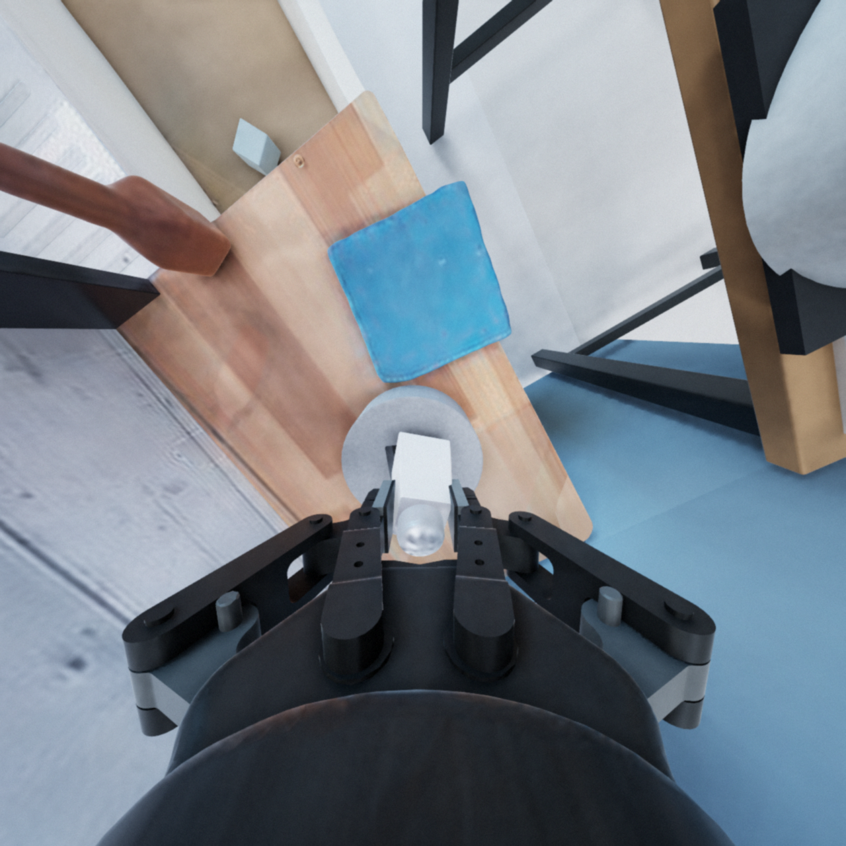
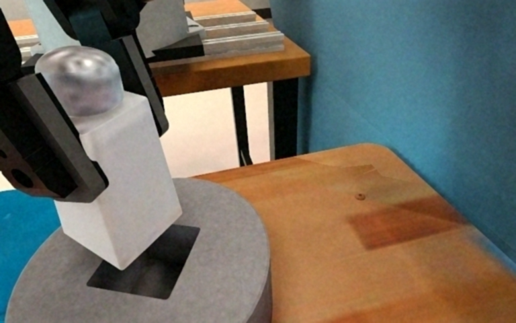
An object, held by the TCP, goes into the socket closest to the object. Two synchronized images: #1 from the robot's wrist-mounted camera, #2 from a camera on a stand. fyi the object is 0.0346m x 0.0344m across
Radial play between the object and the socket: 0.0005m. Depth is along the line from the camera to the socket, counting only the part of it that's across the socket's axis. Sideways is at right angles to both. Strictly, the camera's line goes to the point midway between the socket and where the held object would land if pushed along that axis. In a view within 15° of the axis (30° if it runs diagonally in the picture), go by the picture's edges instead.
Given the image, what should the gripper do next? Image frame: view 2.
Swing the object's tail end 4° left and 5° away from the camera, pivoting on its leading end. Twist it 18° counterclockwise, as seen from its tail end. Move the object 3 mm right and 13 mm toward the camera. Then push it straight in.
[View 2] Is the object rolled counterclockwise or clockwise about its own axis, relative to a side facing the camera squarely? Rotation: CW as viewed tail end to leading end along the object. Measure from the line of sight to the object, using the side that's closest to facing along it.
counterclockwise
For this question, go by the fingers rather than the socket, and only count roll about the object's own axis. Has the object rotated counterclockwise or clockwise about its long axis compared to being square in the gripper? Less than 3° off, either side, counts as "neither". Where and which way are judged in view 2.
clockwise
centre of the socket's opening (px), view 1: (412, 465)
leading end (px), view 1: (419, 457)
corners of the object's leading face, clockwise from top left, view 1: (399, 431), (450, 439), (438, 481), (391, 473)
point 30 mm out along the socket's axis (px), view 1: (410, 488)
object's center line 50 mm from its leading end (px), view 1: (419, 509)
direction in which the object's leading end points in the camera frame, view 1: [-0.01, -0.43, 0.90]
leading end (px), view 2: (126, 223)
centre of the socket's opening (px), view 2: (147, 254)
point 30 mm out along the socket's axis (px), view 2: (125, 203)
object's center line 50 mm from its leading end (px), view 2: (93, 122)
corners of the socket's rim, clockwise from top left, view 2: (132, 219), (201, 227), (168, 300), (84, 285)
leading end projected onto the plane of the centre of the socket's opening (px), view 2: (133, 238)
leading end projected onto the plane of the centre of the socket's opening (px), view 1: (420, 451)
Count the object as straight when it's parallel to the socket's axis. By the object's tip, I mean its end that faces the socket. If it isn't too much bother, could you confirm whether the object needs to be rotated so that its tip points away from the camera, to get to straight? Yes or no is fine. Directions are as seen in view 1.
Yes
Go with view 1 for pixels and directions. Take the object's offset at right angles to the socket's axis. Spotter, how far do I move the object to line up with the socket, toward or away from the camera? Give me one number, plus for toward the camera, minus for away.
-12 mm
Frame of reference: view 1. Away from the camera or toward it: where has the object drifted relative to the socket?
Toward it
